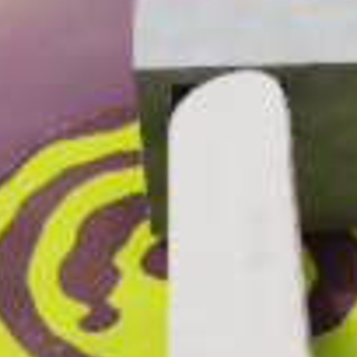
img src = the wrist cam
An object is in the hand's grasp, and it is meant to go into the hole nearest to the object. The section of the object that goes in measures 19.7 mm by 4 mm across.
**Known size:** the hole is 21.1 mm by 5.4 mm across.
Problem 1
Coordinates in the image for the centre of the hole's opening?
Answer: (229, 96)
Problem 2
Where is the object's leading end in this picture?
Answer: (227, 84)
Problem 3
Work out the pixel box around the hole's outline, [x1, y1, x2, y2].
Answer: [167, 81, 291, 111]
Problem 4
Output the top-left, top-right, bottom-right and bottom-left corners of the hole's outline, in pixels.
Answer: (167, 85), (291, 81), (290, 108), (169, 111)
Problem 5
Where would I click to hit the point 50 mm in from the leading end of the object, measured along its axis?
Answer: (235, 296)
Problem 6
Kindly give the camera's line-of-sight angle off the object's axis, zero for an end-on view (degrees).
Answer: 35°
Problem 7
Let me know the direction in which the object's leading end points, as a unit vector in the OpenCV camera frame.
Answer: [-0.03, -0.79, 0.61]
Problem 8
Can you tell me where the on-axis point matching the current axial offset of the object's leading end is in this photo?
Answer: (229, 100)
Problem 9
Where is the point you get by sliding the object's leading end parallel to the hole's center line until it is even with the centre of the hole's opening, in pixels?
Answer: (226, 80)
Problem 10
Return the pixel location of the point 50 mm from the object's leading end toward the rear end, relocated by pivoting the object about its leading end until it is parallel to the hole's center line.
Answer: (237, 300)
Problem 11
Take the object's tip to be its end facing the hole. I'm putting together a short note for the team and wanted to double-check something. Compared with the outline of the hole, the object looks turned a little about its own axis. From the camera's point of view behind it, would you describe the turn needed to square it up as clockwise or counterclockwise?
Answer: Clockwise
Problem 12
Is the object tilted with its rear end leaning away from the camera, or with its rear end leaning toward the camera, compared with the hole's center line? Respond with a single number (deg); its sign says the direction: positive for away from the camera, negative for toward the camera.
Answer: -1
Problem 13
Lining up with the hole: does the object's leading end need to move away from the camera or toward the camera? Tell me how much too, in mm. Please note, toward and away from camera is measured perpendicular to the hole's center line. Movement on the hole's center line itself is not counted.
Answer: Away, 3.3 mm
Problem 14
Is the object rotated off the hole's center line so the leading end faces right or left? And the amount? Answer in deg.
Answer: 0°
